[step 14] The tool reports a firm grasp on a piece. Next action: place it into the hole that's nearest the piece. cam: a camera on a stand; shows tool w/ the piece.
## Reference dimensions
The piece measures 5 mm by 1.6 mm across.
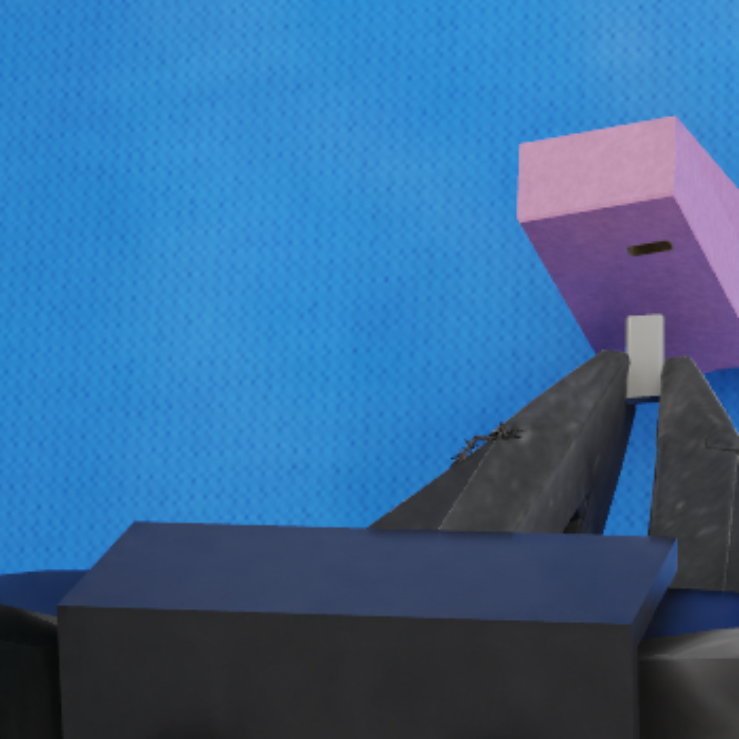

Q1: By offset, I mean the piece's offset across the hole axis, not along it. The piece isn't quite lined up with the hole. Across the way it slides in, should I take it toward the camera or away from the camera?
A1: toward
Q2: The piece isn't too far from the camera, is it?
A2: Yes, it is.
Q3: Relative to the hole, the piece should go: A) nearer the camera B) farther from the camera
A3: A
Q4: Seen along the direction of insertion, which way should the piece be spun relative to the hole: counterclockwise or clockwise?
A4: It should be spun counterclockwise.
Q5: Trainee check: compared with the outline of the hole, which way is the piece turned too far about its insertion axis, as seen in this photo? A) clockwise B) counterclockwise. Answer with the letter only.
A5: A
